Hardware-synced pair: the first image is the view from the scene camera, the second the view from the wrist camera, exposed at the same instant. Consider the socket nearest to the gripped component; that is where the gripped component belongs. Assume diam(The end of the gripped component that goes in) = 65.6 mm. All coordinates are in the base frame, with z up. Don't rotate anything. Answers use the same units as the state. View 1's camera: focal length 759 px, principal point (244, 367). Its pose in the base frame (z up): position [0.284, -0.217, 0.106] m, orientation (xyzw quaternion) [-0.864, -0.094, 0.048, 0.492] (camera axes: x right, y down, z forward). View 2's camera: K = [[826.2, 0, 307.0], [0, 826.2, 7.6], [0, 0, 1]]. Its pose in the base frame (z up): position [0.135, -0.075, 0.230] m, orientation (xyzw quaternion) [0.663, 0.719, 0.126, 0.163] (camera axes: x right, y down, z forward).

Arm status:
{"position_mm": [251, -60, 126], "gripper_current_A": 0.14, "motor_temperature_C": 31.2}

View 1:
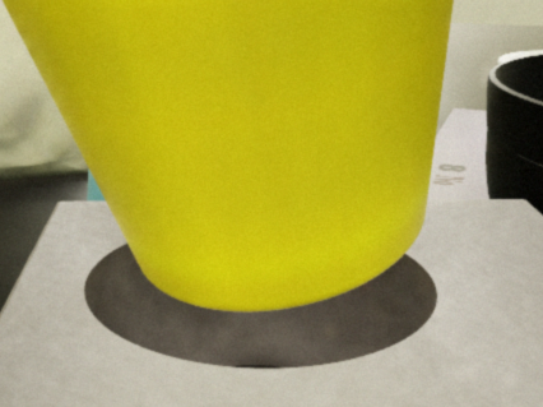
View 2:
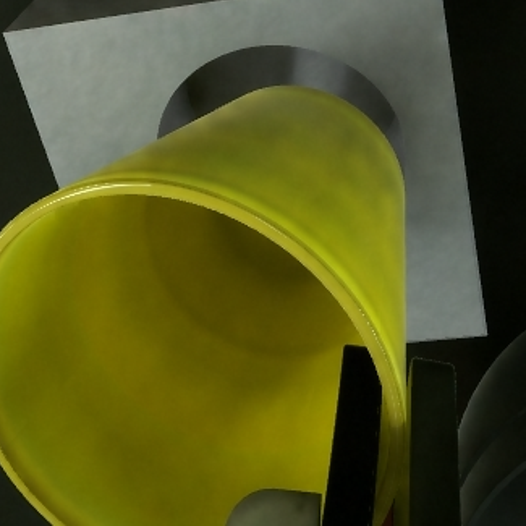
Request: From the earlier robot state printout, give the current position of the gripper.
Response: [251, -60, 126]
